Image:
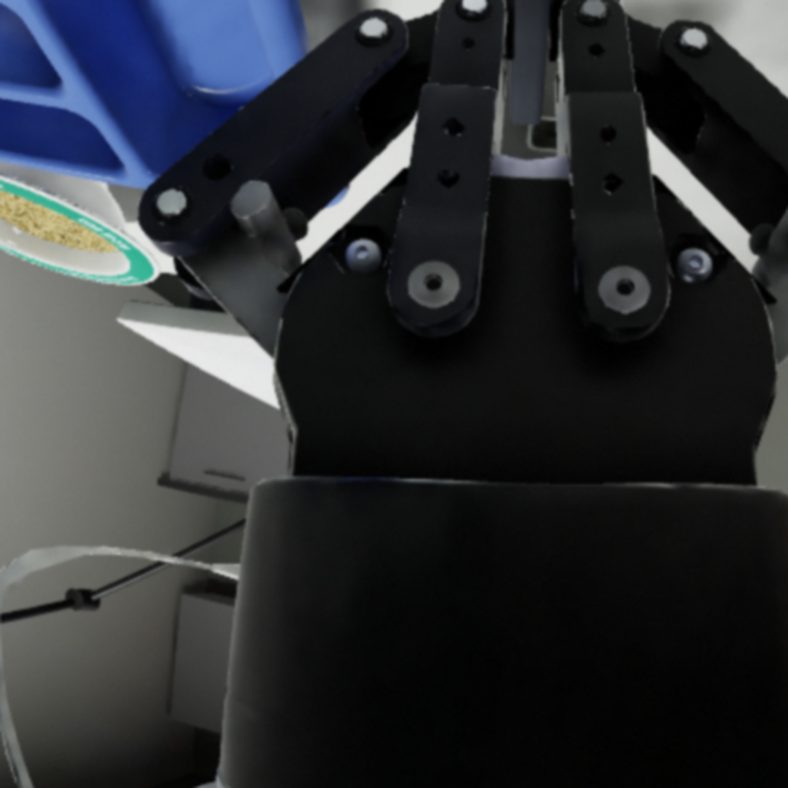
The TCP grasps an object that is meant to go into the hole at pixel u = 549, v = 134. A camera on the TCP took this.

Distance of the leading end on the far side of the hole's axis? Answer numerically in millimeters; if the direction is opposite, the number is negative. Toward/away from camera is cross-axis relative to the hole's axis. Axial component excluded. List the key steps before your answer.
Leading end at (526, 114), hole at (549, 134)
Gap along the axis ≈ 15.0 mm
Pushed straight in, it lands at (525, 137)
Its miss has a component of 4.9 px closer to the camera
Scale that way ≈ 2.6 px/mm
Offset = 4.9 / 2.6 = 1.9 mm
Final answer: -1.9
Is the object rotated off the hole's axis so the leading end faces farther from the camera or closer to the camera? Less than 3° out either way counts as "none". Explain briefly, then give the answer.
If it were straight, the object would be seen about 31° from end-on
It's seen about 35° from end-on
Its rear end leans 35 - 31 = 4° farther from the camera, so its leading end points closer to the camera
Final answer: Closer
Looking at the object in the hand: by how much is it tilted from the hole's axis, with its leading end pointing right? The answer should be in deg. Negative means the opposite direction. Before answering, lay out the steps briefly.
Leading end at (526, 114)
30 mm back along its center line: (528, 54)
If it were straight, that would be at (528, 60)
The difference has a component of 0.7 px left
At about 3.5 px/mm, that's 0.7 / 3.5 = 0.2 mm
Its rear end leans asin(0.2 / 30) = 0° that way
Final answer: 0
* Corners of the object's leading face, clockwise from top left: (511, 102), (542, 104), (540, 126), (509, 124)
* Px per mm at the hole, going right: 3.0
